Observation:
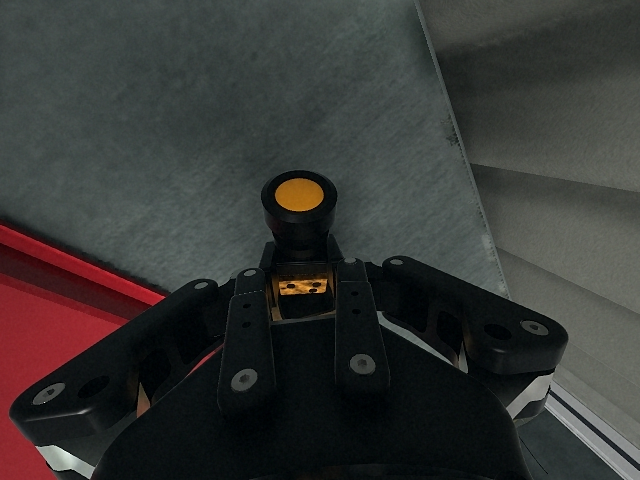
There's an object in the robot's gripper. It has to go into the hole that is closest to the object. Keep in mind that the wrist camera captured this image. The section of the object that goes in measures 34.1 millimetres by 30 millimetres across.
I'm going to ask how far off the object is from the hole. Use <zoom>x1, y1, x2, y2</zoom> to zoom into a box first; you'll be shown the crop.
<zoom>160, 80, 420, 340</zoom>
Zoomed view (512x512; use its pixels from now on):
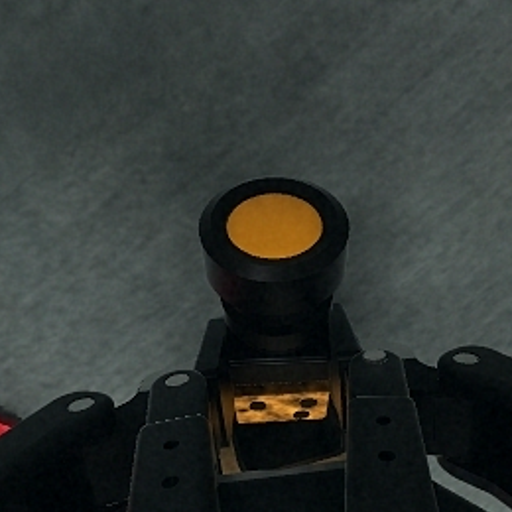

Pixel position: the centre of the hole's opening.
(282, 415)

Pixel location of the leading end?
(280, 375)

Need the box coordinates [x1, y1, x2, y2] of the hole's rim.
[224, 366, 348, 476]

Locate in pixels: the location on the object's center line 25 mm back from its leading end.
(278, 334)

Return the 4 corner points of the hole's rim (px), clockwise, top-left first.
(224, 387), (312, 366), (348, 447), (246, 476)

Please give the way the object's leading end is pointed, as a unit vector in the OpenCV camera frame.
[-0.04, 0.59, 0.81]

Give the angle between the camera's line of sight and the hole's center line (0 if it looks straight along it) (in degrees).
37.4°

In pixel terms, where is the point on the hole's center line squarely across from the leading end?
(280, 387)

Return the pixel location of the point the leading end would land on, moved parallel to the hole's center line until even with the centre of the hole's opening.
(281, 404)

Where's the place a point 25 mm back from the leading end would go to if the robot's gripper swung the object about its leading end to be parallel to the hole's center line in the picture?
(276, 320)

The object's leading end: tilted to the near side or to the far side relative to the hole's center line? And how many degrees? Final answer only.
Far side, 12.9°

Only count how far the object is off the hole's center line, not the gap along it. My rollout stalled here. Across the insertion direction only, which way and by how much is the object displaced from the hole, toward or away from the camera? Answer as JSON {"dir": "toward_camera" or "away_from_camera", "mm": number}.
{"dir": "away_from_camera", "mm": 5.2}

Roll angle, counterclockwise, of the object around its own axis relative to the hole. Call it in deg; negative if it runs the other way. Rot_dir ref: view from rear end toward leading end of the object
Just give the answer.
-13.1

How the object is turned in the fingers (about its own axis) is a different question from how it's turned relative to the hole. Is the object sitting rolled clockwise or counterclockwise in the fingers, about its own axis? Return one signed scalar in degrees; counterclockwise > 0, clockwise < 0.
-2.0
